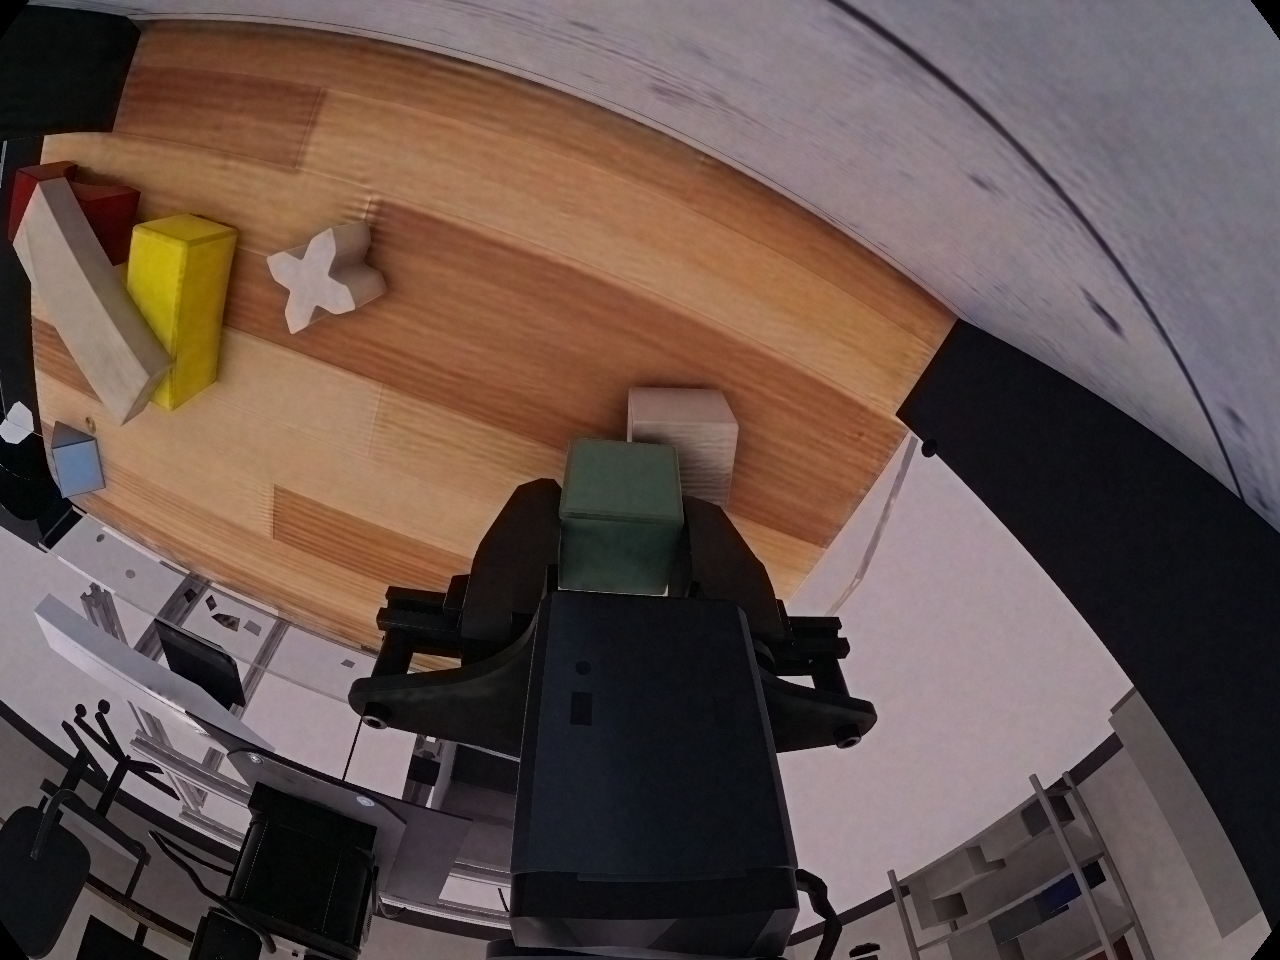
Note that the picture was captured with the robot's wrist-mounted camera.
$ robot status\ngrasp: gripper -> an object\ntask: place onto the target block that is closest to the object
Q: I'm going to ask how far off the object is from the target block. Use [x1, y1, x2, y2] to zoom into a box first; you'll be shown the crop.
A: [420, 270, 840, 690]
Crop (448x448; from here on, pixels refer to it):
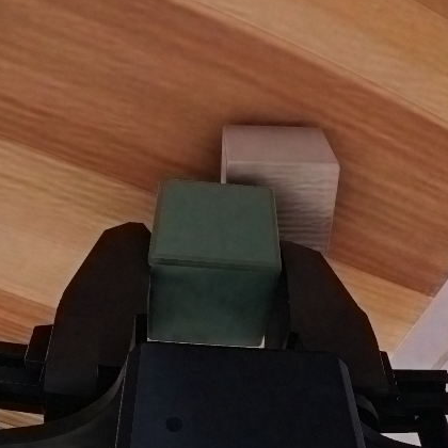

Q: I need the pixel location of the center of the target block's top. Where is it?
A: (280, 213)

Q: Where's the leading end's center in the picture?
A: (211, 224)

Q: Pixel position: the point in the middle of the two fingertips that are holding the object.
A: (209, 265)

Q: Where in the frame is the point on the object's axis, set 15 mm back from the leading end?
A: (211, 265)

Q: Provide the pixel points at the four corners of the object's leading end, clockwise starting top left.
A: (159, 175), (274, 185), (257, 267), (156, 260)

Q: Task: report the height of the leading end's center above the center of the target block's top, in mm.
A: 3.1

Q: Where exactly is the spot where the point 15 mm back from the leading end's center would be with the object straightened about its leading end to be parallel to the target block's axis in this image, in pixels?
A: (212, 256)

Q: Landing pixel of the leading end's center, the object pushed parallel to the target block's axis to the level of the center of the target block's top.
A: (211, 219)

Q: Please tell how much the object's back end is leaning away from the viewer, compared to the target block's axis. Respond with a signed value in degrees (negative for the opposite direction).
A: +11

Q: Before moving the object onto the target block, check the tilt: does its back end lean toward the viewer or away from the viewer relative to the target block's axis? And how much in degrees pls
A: 11 degrees away

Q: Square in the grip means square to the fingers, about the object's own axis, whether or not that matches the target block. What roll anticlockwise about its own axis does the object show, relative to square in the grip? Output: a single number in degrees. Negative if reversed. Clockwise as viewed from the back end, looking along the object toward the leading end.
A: +1

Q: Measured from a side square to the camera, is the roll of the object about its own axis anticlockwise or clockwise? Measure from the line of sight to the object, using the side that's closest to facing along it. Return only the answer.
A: clockwise

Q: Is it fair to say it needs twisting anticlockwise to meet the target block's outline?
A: Yes

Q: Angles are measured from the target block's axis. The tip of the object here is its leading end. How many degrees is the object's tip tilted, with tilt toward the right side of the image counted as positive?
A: 3°

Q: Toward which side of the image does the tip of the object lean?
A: Right
